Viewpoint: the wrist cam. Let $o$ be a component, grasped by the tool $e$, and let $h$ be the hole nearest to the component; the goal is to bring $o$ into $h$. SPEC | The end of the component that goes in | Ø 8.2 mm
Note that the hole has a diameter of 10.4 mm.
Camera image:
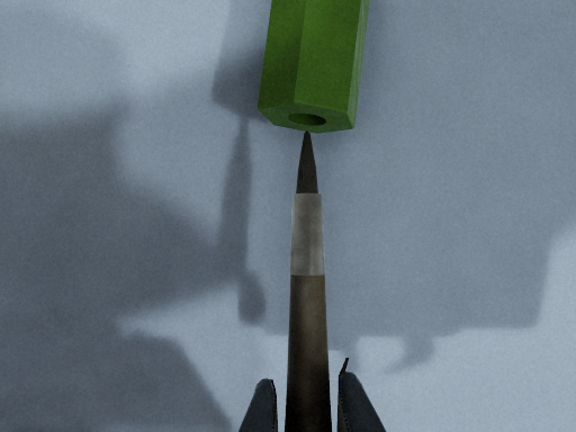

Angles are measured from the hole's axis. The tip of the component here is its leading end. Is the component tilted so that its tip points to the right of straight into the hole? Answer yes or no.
no

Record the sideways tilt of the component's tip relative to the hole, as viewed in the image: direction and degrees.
Left, 7°

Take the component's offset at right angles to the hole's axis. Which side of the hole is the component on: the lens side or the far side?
the lens side
